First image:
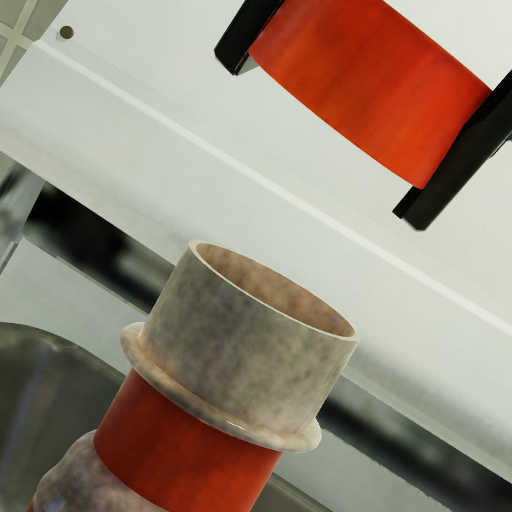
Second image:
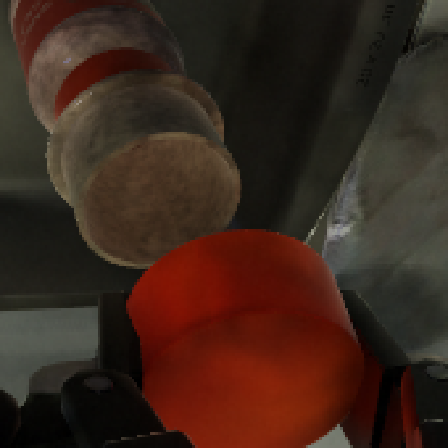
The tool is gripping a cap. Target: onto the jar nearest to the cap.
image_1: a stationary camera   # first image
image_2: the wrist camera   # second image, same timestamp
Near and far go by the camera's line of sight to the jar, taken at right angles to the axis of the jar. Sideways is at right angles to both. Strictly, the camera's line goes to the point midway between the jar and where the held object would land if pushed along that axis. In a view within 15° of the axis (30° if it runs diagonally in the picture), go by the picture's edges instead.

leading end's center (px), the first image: [336, 120]
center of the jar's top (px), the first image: [276, 287]
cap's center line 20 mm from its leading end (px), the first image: [401, 37]
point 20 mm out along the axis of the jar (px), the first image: [325, 198]
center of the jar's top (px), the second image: [160, 204]
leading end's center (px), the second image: [231, 313]
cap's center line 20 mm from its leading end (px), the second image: [249, 389]
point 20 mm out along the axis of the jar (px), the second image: [186, 261]
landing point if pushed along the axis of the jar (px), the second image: [184, 211]
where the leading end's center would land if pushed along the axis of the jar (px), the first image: [254, 271]
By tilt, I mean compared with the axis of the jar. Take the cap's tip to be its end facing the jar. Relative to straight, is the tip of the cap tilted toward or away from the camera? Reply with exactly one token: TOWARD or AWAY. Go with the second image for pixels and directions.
AWAY
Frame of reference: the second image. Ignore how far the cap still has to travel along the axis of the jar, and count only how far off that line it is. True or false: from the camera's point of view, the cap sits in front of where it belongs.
False
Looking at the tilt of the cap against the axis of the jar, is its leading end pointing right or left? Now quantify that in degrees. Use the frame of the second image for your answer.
right, 8.3°
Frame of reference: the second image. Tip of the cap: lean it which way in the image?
Left
